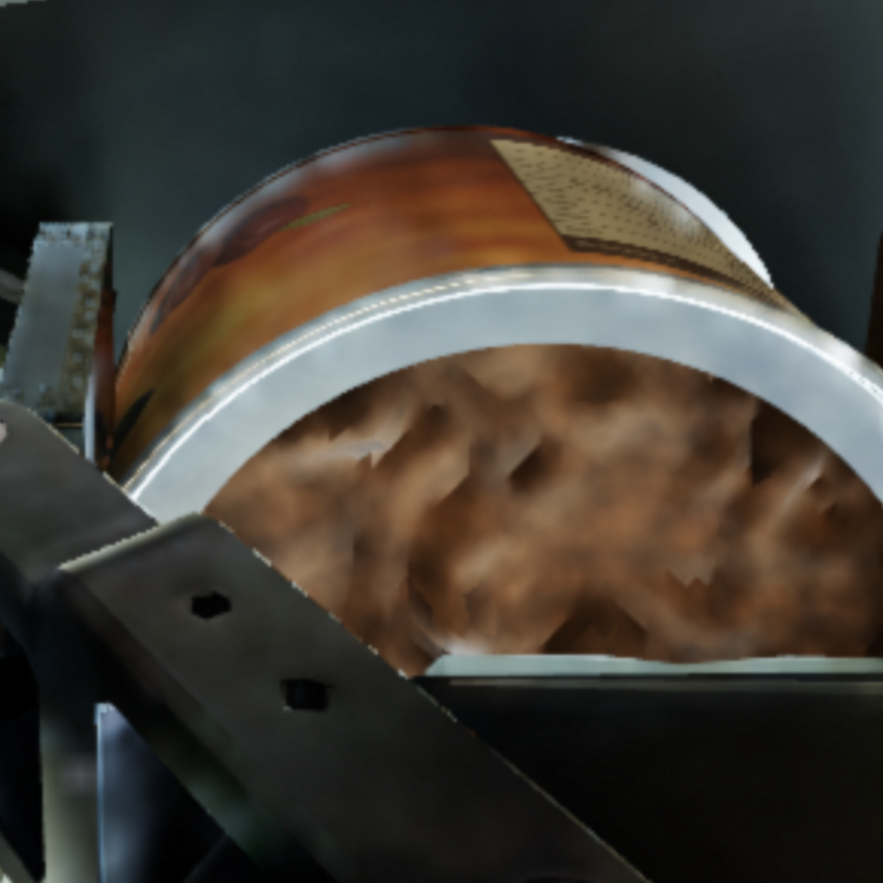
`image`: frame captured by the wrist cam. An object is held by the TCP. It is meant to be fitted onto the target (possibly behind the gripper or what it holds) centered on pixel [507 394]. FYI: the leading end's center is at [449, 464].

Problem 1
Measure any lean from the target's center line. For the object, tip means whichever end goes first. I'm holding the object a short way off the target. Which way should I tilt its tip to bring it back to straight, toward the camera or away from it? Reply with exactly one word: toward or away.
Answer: toward
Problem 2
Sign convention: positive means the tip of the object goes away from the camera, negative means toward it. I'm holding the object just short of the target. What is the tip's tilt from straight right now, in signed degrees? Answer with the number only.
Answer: 9.8
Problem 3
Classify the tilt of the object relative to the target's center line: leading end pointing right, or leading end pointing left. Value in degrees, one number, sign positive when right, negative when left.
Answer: -2.7
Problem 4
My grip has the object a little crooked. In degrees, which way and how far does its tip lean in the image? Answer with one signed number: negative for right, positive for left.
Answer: 2.7°
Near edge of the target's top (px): [443, 144]
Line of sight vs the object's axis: 24.6 degrees
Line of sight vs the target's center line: 32.5 degrees
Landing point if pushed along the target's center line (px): [437, 410]
